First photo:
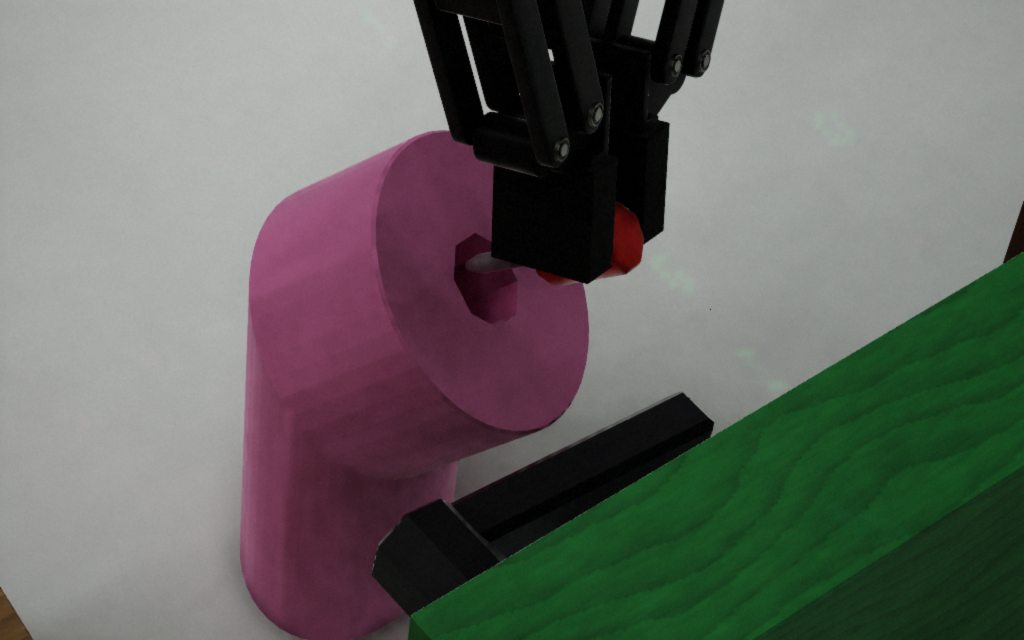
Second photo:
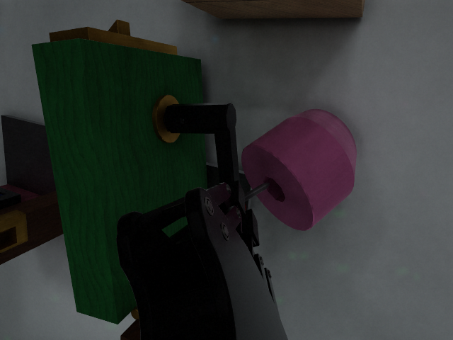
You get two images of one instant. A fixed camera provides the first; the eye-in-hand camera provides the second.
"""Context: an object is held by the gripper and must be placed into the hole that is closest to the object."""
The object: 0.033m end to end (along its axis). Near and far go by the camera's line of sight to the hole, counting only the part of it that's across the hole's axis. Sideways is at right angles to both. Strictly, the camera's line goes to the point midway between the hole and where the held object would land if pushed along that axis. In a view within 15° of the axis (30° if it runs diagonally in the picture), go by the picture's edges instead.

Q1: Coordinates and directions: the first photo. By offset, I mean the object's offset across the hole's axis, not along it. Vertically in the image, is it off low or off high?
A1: High

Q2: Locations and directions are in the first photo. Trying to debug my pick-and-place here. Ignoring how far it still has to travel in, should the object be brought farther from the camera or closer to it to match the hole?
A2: Farther

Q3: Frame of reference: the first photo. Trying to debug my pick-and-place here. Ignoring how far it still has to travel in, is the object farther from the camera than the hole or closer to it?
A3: Closer

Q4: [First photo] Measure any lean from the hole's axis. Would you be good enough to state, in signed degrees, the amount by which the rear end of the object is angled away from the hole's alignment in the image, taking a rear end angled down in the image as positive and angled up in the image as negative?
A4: +10°

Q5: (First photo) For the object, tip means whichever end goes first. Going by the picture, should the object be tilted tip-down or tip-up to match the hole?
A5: tip-down
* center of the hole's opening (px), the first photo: [486, 280]
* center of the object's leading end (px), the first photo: [466, 266]
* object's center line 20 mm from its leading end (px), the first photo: [562, 249]
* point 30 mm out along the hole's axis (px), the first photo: [619, 225]
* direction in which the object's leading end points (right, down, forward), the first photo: [-0.79, 0.13, 0.60]
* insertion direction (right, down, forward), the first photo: [-0.74, 0.29, 0.61]
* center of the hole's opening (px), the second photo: [273, 189]
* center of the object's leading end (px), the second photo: [269, 183]
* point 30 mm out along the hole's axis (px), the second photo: [230, 222]
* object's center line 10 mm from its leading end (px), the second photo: [252, 193]
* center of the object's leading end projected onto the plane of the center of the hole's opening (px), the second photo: [274, 179]
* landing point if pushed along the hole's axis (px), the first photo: [452, 272]

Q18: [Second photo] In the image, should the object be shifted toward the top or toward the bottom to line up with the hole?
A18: Toward the bottom
